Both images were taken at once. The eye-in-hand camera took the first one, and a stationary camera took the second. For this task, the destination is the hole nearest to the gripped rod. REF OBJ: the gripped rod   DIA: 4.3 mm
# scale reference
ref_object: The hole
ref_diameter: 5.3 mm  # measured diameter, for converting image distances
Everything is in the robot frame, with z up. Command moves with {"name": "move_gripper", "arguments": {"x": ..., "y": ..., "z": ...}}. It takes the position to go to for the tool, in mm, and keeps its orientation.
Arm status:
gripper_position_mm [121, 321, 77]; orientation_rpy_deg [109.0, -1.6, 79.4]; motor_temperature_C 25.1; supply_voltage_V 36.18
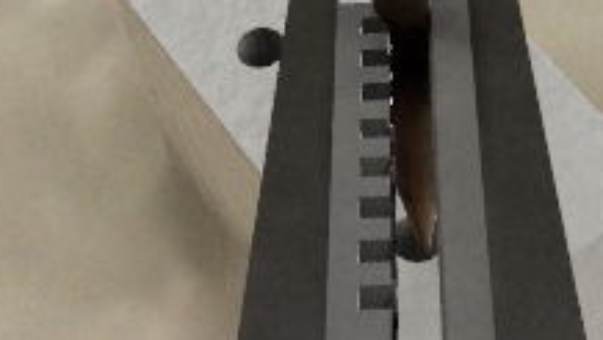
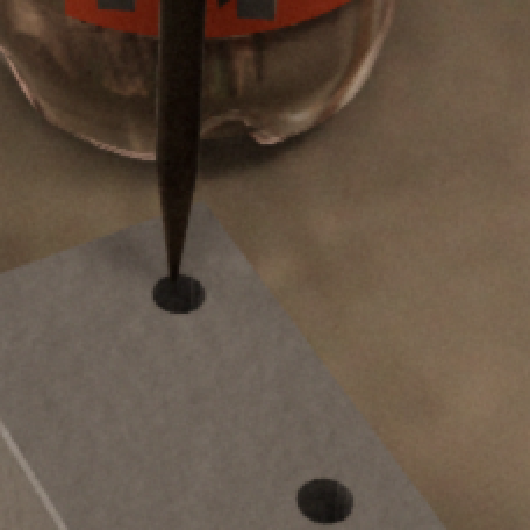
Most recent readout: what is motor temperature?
25.1 C
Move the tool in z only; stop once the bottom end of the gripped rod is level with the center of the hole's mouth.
{"name": "move_gripper", "arguments": {"x": 121, "y": 321, "z": 77}}
